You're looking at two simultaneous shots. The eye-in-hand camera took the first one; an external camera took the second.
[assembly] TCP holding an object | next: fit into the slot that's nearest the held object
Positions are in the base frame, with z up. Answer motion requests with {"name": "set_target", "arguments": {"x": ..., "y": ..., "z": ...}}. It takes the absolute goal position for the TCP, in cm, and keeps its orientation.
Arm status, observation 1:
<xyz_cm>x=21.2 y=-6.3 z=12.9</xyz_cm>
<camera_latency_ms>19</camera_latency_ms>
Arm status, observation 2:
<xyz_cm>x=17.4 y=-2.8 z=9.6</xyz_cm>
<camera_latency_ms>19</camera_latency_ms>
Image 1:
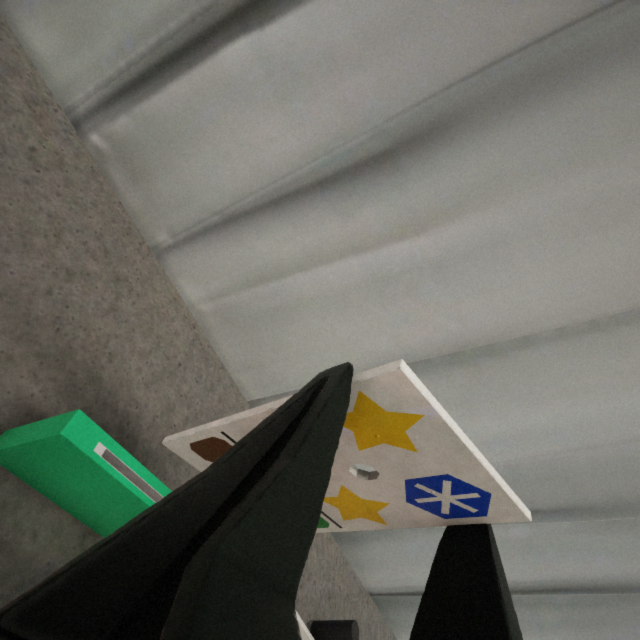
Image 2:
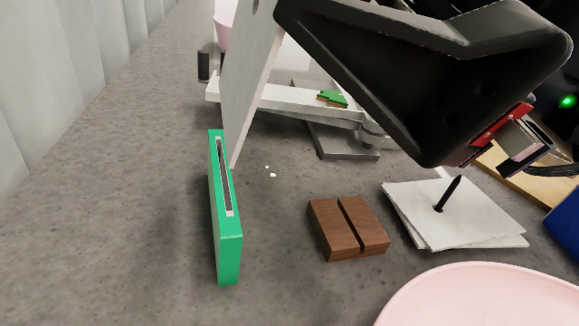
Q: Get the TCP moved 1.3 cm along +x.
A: {"name": "set_target", "arguments": {"x": 18.7, "y": -2.8, "z": 9.6}}
